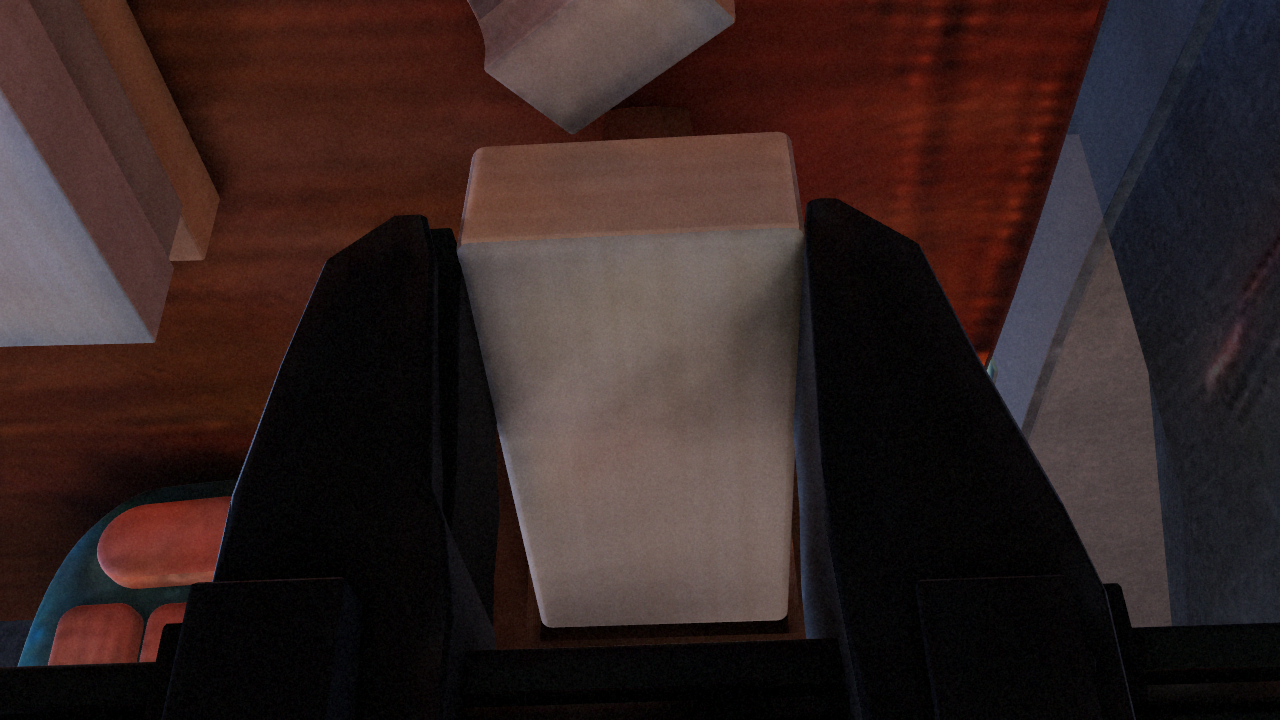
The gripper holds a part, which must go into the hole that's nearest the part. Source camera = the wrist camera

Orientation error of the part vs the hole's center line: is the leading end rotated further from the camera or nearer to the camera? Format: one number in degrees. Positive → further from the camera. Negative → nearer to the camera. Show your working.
If it were straight, the part would be seen about 24° from end-on
It's seen about 34° from end-on
Its back end leans 34 - 24 = 10° further from the camera, so its leading end points nearer to the camera
=> -10
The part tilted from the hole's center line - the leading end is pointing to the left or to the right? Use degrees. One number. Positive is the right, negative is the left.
+1
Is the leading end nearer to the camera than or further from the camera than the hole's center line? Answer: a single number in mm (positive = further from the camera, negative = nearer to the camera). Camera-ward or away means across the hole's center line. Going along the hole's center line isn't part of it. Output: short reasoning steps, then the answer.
Leading end at x=663, y=575, hole at x=661, y=566
Gap along the axis ≈ 2.4 mm
Pushed straight in, it lands at x=664, y=583
Its miss has a component of 17.2 px nearer to the camera
Scale that way ≈ 7.29 px/mm
Offset = 17.2 / 7.29 = 2.4 mm
=> -2.4
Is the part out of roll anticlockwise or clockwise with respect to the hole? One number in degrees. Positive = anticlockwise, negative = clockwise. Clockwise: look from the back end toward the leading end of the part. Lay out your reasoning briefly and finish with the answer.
Across its leading end, its midline runs from x=545, y=579 to x=783, y=571
Matched to the hole, that would run from x=545, y=580 to x=783, y=570
So it's rolled about 1° clockwise
=> -1
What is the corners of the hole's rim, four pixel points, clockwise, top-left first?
x=530, y=504, x=787, y=495, x=801, y=632, x=526, y=641
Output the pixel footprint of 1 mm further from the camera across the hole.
7.2
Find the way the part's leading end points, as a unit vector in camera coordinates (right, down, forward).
[0.06, 0.70, 0.71]
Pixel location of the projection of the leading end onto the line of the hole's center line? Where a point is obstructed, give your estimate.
x=661, y=558
